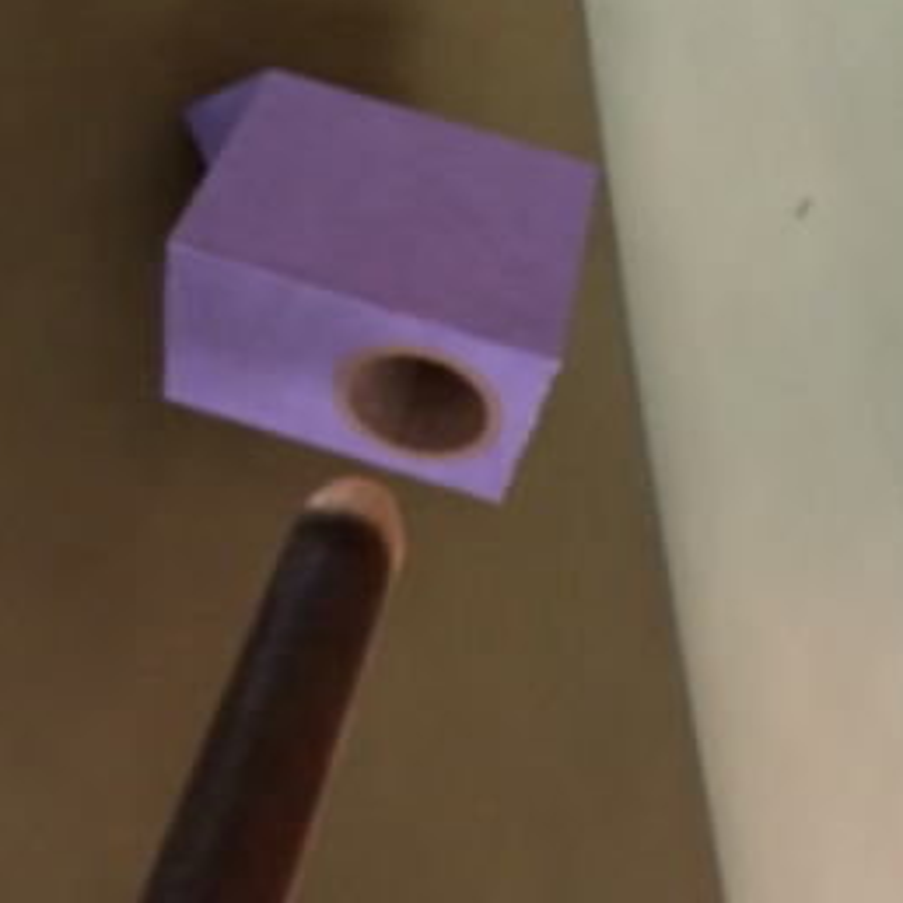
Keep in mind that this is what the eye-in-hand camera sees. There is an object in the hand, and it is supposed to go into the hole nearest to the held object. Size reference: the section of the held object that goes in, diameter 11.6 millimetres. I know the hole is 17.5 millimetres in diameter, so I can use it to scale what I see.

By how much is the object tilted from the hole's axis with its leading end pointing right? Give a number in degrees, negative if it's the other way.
1

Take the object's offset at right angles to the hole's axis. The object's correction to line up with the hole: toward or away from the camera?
Away

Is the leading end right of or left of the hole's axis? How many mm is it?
Left, 2.7 mm

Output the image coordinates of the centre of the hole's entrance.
(416, 406)

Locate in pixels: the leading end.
(361, 500)

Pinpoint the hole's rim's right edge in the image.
(486, 428)

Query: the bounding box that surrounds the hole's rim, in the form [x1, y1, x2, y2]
[346, 354, 488, 454]

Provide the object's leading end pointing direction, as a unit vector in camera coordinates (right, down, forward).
[0.27, -0.69, 0.67]

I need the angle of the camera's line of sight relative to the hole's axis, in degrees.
50 deg

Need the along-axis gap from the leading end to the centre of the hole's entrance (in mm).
18.9 mm

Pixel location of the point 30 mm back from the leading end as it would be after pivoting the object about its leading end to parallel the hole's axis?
(268, 776)

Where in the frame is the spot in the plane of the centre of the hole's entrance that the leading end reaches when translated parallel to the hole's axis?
(404, 370)

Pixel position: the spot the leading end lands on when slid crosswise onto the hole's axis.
(376, 535)
